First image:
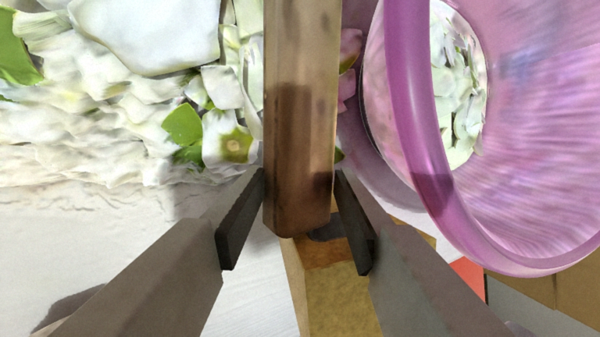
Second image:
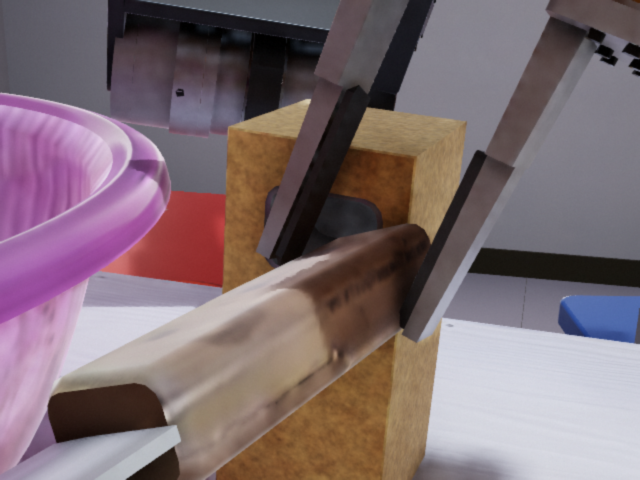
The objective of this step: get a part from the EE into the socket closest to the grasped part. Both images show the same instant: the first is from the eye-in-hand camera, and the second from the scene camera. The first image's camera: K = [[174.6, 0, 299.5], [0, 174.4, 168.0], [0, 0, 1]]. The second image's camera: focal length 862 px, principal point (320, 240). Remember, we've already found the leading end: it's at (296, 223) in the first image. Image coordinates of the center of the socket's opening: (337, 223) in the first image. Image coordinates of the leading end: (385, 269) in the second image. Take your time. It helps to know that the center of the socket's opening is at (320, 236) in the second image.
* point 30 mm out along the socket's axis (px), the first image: (334, 165)
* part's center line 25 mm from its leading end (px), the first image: (297, 175)
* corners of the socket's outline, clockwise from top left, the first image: (301, 219), (353, 209), (380, 227), (314, 242)
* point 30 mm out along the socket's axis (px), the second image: (275, 269)
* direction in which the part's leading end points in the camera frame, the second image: [0.47, -0.22, 0.85]
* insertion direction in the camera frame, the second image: [0.38, -0.28, 0.88]
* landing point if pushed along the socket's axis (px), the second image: (387, 267)
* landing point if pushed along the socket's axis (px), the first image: (296, 226)

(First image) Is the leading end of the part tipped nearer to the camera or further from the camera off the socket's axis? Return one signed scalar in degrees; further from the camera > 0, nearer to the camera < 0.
0

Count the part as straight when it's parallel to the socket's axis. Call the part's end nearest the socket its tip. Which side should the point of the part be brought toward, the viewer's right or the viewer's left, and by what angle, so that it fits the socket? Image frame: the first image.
The viewer's right, 7°

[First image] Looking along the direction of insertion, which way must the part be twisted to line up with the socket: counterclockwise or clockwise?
clockwise

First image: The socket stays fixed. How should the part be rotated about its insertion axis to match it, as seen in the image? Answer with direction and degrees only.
clockwise 23 degrees
